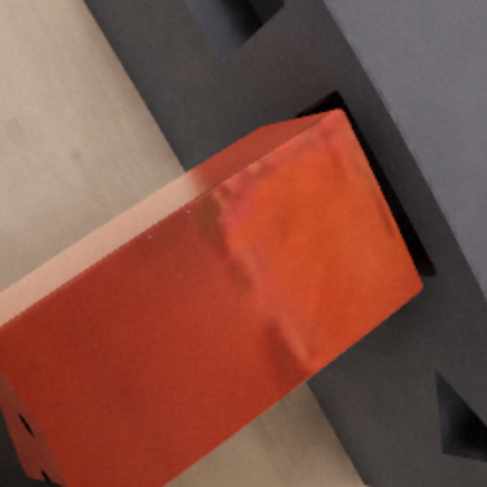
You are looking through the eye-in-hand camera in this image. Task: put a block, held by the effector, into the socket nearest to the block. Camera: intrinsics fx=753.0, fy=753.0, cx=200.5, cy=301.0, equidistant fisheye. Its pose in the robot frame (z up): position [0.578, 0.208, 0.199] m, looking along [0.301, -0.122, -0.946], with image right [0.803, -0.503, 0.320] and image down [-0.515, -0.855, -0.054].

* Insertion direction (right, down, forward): [0.80, -0.52, 0.30]
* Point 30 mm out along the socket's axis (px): [226, 273]
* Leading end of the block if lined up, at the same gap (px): [336, 203]
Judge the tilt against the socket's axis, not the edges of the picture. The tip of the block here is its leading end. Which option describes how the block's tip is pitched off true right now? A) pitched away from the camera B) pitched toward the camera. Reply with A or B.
B
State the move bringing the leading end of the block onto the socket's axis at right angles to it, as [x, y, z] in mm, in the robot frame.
[0.0, -0.4, -2.5]
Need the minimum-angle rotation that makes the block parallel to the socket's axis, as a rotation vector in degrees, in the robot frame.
[0, 3, -2]
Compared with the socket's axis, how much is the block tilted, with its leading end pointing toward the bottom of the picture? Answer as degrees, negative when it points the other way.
-2
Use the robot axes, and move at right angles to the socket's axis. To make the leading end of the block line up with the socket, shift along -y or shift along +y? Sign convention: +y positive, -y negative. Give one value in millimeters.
-0.4
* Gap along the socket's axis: 2.3 mm
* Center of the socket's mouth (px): [345, 198]
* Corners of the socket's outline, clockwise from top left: [264, 134], [337, 89], [438, 275], [350, 287]
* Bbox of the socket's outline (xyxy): [264, 89, 438, 287]
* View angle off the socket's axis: 59°
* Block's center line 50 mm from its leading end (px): [131, 344]
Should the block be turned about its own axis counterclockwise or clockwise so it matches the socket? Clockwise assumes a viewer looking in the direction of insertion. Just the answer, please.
Counterclockwise
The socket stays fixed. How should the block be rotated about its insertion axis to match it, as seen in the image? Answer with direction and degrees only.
counterclockwise 9 degrees
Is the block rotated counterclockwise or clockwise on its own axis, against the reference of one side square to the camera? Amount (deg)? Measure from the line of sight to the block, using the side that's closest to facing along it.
Clockwise, 17°
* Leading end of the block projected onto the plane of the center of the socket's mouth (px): [350, 194]
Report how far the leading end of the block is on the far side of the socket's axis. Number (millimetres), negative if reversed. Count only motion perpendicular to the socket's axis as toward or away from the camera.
-2.6
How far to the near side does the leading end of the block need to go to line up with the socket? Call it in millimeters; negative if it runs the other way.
-2.6
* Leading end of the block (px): [342, 200]
